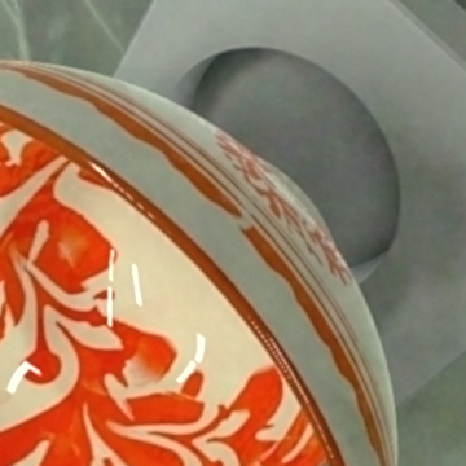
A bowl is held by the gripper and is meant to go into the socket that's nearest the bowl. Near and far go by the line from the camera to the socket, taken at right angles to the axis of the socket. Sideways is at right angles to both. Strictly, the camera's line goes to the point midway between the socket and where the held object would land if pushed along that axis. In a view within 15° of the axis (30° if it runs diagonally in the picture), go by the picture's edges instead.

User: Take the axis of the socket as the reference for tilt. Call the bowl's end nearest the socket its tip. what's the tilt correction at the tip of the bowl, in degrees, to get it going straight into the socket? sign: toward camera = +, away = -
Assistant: -3°
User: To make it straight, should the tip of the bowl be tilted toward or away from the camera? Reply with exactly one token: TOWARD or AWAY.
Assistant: AWAY
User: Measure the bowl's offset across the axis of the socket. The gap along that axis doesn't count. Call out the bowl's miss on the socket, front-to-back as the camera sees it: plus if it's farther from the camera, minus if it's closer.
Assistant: +12 mm
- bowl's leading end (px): (237, 253)
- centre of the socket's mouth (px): (272, 181)
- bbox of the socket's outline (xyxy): [157, 46, 400, 298]
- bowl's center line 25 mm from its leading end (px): (166, 317)
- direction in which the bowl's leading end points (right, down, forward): [0.47, -0.51, 0.73]
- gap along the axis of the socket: 8 mm
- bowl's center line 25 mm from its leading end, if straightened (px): (170, 316)
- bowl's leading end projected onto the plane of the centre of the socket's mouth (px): (256, 234)
